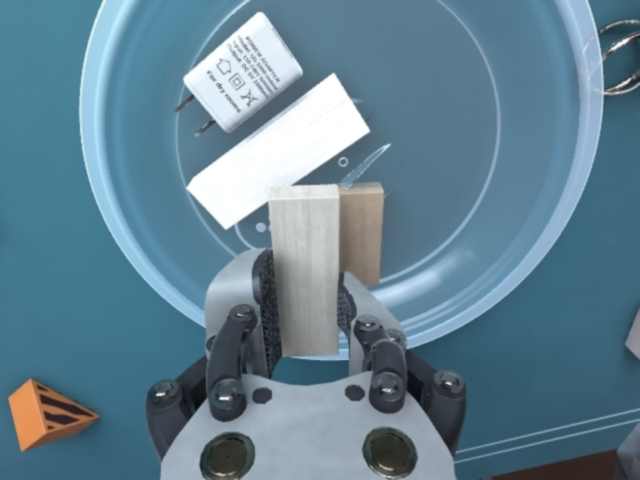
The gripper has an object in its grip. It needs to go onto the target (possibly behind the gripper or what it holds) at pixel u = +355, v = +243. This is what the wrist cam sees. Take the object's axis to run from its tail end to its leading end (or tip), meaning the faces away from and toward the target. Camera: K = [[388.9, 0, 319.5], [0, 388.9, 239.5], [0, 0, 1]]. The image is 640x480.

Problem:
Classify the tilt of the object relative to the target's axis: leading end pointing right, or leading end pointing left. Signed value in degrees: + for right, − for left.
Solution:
0
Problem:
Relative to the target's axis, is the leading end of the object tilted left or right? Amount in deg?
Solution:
0 degrees
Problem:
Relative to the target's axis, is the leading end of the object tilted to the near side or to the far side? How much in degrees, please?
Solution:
1 degree to the far side
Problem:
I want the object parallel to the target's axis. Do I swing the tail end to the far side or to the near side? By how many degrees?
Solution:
1 degree to the far side
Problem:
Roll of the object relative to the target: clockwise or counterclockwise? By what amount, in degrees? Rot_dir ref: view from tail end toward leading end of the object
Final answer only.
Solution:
1 degree clockwise
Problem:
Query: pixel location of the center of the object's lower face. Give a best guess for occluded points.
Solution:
(307, 269)
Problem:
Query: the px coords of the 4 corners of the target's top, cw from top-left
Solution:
(327, 193), (385, 191), (379, 286), (329, 288)
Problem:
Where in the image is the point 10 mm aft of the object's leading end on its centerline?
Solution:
(307, 281)
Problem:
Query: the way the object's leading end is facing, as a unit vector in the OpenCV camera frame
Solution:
[-0.03, -0.49, 0.87]
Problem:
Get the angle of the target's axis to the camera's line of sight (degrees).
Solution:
31
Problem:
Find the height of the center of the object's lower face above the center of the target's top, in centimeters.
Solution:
2.1
